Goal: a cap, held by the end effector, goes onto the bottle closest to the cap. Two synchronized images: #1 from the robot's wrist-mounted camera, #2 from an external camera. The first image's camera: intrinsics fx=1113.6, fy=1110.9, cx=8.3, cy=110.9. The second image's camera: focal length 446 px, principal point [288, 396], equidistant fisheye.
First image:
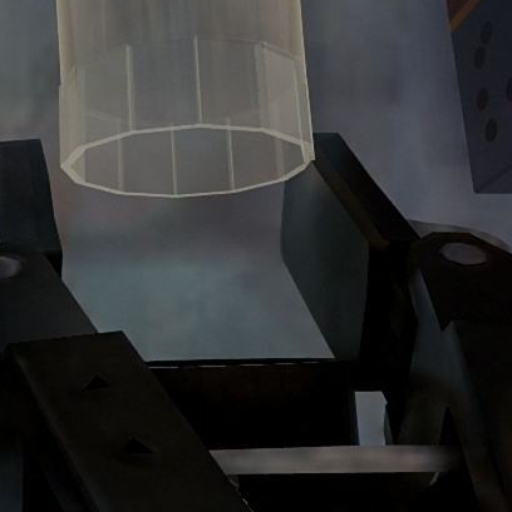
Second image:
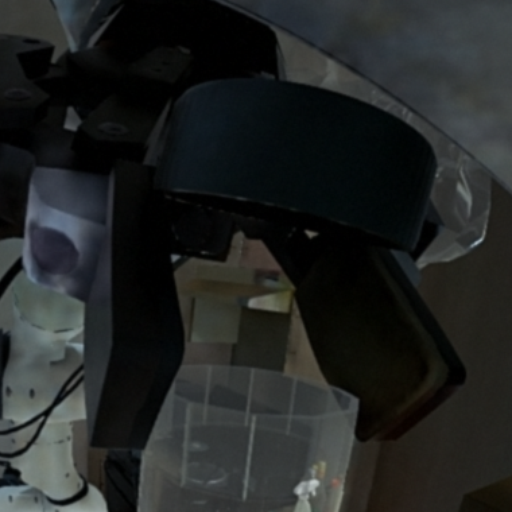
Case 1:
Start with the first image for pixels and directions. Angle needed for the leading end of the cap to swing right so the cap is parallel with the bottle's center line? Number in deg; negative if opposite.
0
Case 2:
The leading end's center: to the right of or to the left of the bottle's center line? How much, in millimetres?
Left, 0.5 mm
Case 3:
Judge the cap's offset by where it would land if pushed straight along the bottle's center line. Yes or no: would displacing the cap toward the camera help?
Yes
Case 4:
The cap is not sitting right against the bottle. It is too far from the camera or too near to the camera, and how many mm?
Too far from the camera, by 2.3 mm.
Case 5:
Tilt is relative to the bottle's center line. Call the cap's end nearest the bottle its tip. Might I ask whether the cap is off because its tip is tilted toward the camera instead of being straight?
Yes
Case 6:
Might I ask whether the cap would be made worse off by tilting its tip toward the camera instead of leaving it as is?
Yes
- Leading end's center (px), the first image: [193, 361]
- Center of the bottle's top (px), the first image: [186, 165]
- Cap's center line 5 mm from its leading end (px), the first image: [195, 399]
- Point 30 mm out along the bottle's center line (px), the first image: [198, 383]
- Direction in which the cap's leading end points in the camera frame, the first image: [-0.03, -0.98, 0.20]
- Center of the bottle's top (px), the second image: [253, 385]
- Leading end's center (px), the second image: [283, 219]
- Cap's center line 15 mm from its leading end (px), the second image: [305, 129]
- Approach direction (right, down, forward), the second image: [-0.14, 0.96, 0.23]
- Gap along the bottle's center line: 26.9 mm
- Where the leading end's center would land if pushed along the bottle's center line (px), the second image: [259, 389]
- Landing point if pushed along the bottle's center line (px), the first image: [183, 169]
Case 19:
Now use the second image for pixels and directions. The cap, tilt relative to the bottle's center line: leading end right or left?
Left
